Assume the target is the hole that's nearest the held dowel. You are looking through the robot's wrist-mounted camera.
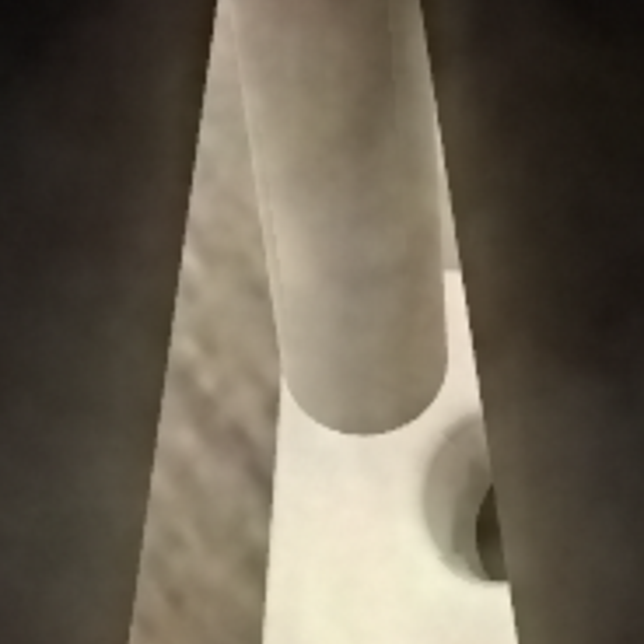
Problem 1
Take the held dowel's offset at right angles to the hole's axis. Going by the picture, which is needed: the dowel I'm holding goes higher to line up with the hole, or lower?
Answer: lower
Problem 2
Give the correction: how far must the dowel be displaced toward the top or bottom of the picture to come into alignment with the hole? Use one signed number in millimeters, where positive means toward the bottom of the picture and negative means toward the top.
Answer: +2.0 mm
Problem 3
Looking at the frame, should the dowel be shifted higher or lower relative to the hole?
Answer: Lower
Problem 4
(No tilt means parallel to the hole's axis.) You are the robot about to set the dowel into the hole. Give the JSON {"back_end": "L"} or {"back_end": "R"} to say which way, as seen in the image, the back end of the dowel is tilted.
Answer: {"back_end": "R"}
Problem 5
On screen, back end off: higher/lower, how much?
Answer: Higher, 18°
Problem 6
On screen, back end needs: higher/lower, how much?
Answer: Lower, 18°
